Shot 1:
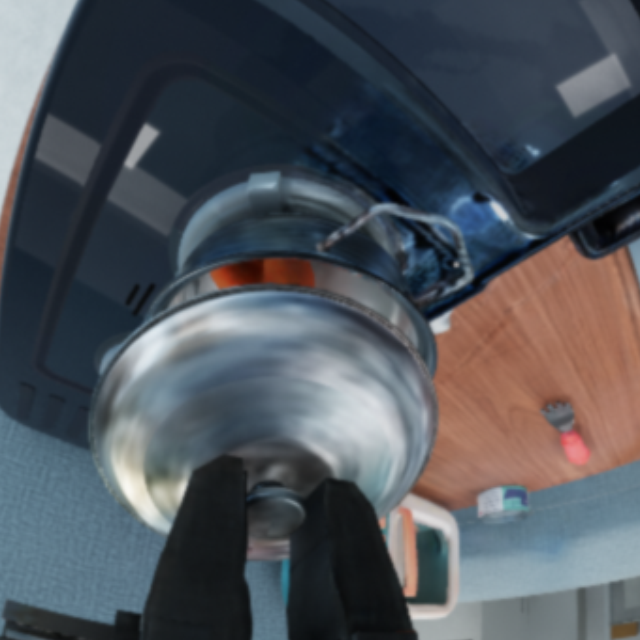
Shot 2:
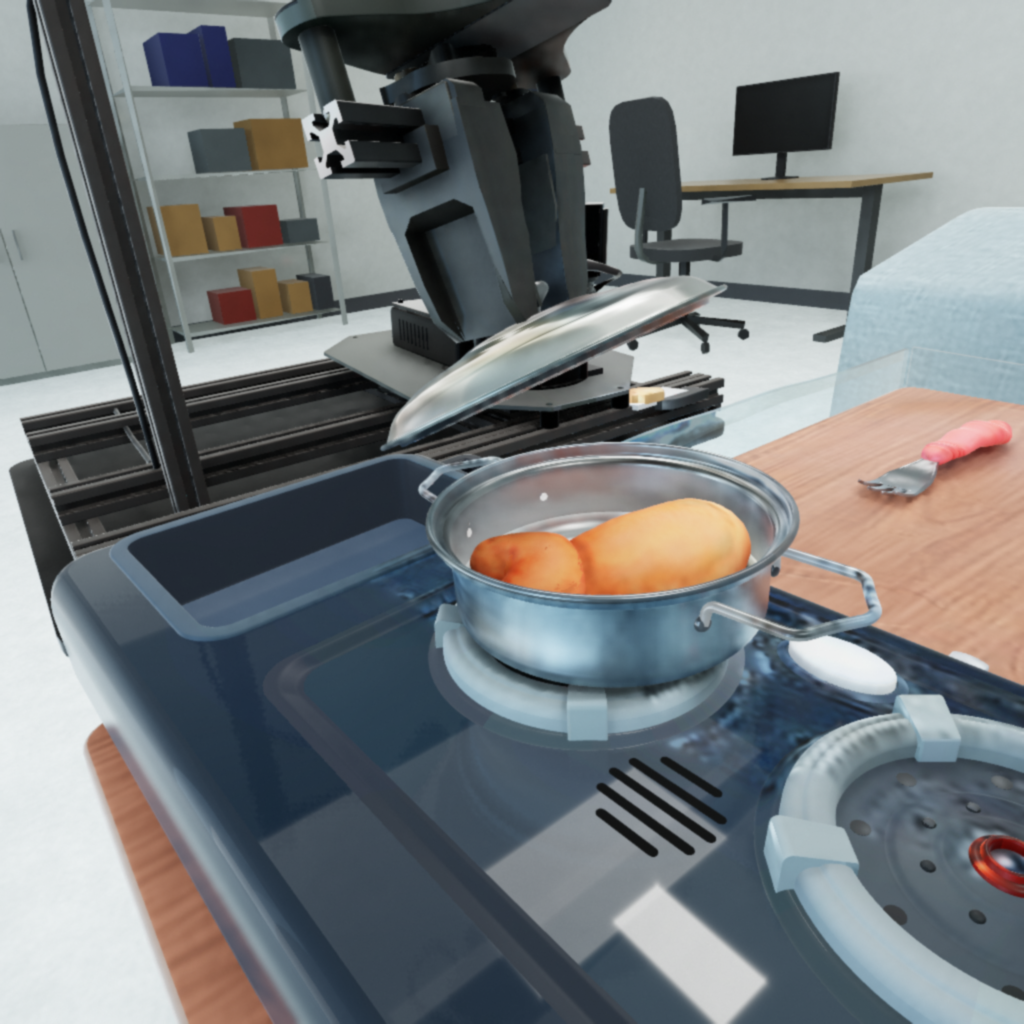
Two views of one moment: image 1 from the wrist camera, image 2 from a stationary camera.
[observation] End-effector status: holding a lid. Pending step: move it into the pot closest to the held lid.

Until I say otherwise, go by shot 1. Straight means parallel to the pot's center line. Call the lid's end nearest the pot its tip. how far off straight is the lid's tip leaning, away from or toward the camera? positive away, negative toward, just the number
+25.3°
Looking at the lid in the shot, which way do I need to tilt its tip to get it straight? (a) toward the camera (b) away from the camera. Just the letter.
a
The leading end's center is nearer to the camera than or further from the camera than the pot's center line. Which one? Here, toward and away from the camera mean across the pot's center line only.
nearer
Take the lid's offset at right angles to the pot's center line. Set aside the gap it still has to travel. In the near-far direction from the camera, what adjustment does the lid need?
Move it farther from the camera.
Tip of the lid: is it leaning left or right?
Left.
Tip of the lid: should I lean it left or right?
Right.
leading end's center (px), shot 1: (266, 452)
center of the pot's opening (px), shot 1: (286, 369)
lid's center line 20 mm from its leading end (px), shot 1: (271, 509)
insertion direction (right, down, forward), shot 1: [0.12, -0.87, 0.47]
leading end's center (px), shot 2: (551, 378)
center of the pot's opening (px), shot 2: (606, 504)
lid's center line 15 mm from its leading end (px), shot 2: (527, 324)
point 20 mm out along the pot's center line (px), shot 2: (605, 436)
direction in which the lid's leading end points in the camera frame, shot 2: [0.42, 0.90, 0.14]
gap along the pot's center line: 36.6 mm
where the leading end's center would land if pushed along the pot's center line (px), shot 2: (556, 506)
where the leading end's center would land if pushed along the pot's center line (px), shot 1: (280, 344)
